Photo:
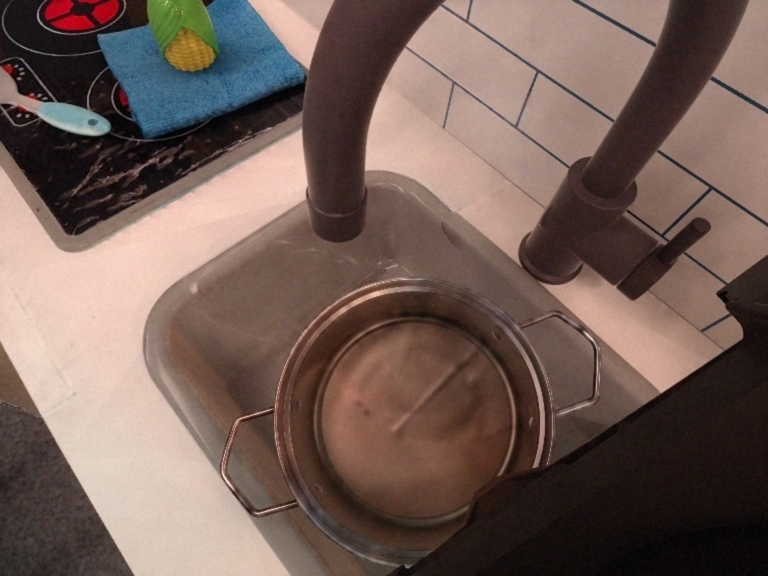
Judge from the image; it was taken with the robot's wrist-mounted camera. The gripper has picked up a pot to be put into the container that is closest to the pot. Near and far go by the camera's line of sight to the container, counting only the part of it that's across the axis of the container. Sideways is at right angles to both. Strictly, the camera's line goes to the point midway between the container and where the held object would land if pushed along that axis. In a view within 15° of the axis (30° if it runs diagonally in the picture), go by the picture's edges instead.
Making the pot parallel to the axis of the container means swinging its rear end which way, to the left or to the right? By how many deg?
right, 5°
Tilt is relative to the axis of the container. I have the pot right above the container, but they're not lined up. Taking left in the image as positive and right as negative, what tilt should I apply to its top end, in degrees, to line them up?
-5°
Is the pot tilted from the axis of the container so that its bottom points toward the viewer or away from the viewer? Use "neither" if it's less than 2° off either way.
away
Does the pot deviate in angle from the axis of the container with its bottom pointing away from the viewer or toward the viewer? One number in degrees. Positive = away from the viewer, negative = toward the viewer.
12
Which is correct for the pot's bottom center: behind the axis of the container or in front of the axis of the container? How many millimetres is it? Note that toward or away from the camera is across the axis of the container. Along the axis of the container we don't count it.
in front, 20.8 mm
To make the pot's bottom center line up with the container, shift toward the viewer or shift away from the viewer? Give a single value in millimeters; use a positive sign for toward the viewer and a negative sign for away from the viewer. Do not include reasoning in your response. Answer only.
-20.8
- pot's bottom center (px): [414, 414]
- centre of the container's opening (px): [413, 379]
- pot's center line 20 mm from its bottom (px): [411, 411]
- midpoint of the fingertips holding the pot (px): [495, 493]
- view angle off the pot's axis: 4°
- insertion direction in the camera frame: [-0.06, 0.47, 0.88]
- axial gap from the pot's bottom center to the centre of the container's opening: 22.2 mm
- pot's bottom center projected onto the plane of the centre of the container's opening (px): [408, 425]
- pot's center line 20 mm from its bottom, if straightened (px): [420, 402]
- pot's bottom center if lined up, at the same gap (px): [419, 365]
